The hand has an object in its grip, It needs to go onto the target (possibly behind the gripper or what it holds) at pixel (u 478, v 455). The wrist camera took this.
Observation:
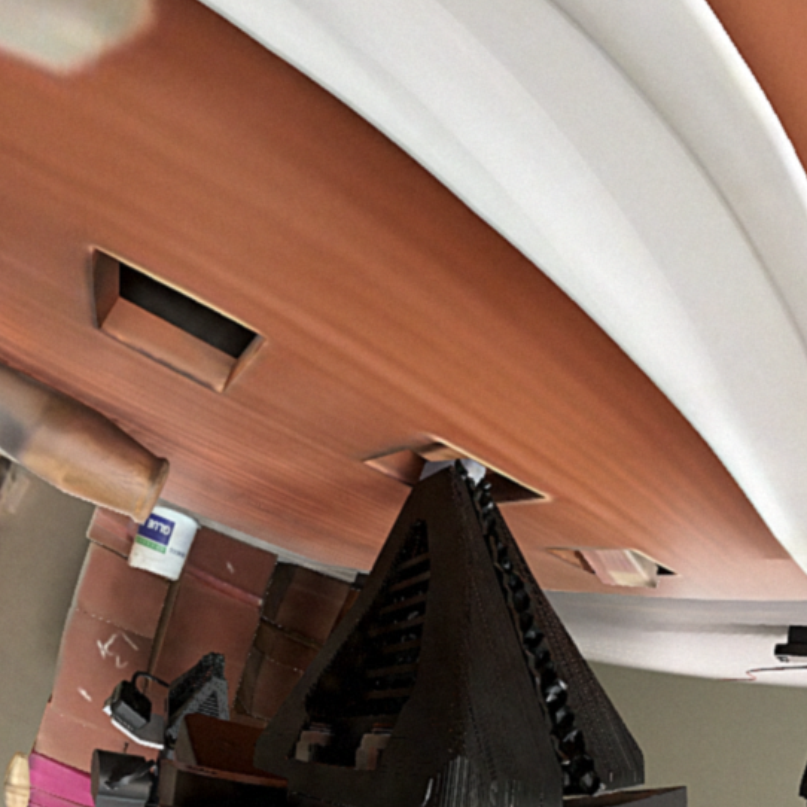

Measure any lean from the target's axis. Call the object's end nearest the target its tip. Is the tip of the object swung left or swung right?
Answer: It's swung right.

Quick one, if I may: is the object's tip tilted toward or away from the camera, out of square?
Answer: Toward

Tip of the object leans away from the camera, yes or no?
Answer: No

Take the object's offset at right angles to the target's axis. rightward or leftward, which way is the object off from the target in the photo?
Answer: leftward
